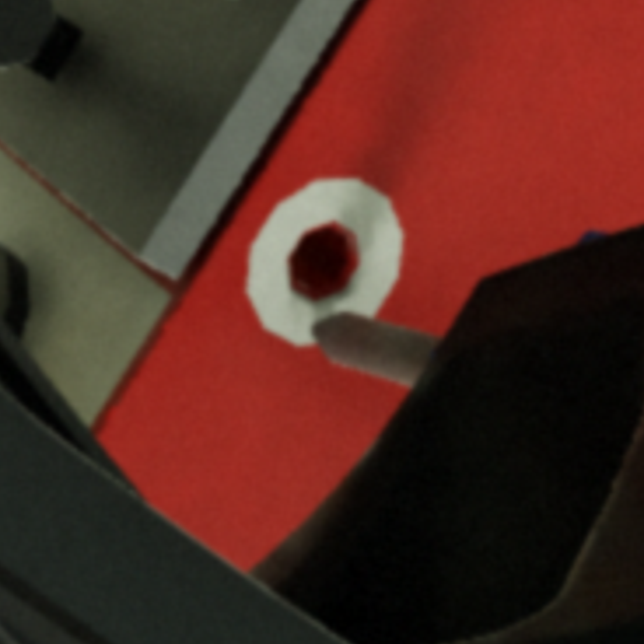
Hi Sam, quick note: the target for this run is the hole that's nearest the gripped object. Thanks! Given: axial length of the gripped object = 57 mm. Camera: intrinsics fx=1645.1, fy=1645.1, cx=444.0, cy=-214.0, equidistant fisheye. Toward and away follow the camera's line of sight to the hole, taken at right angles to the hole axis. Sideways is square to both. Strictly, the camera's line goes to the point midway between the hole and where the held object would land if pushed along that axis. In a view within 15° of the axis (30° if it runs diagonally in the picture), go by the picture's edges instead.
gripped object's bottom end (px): (317, 329)
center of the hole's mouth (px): (326, 262)
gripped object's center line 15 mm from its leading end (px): (397, 353)
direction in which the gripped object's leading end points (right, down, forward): [-0.63, 0.09, 0.78]
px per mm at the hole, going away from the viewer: 7.0
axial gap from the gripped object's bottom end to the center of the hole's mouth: 1.0 mm
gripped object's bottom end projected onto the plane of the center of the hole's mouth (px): (312, 326)
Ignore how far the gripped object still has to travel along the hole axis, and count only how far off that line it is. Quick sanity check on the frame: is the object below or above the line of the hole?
Below
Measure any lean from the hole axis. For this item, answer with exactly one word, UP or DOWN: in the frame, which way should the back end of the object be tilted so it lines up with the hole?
DOWN
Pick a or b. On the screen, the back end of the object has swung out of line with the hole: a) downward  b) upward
b
